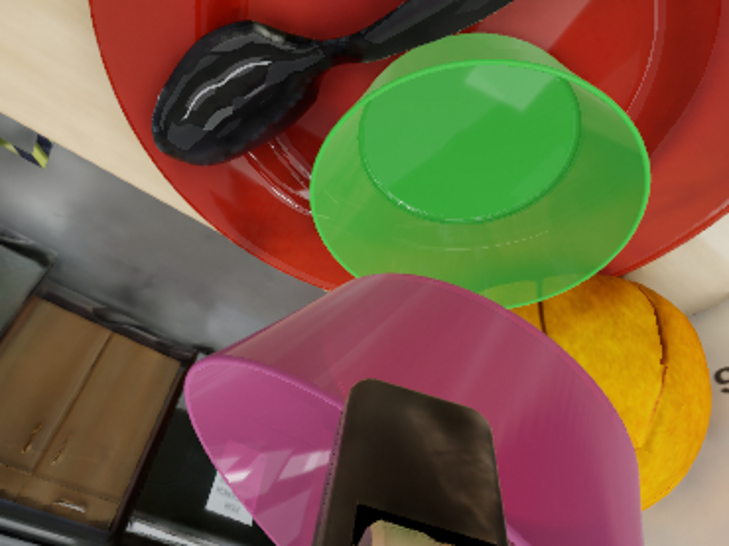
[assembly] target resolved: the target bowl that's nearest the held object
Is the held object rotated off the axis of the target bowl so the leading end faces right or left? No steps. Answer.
Right
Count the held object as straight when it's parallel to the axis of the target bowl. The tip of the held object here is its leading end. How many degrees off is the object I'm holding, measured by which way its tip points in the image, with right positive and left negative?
26.2°
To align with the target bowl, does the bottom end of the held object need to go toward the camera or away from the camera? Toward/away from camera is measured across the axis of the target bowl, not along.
Toward
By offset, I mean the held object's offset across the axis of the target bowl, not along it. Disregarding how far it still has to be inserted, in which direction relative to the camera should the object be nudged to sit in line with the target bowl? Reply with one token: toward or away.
toward
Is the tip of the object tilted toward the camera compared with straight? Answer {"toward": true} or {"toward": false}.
{"toward": false}
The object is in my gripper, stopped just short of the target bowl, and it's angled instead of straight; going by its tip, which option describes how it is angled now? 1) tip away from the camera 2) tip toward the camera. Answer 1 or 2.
1
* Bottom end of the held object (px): (454,402)
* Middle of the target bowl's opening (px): (468,213)
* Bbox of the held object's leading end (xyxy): [327, 269, 636, 521]
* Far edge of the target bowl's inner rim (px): (470,307)
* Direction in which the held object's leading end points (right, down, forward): [0.57, -0.51, 0.64]
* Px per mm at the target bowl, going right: 2.8
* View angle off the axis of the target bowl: 43.0°
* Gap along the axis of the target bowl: 66.8 mm
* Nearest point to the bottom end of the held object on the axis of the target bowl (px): (477,379)
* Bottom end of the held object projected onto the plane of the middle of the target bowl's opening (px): (451,239)
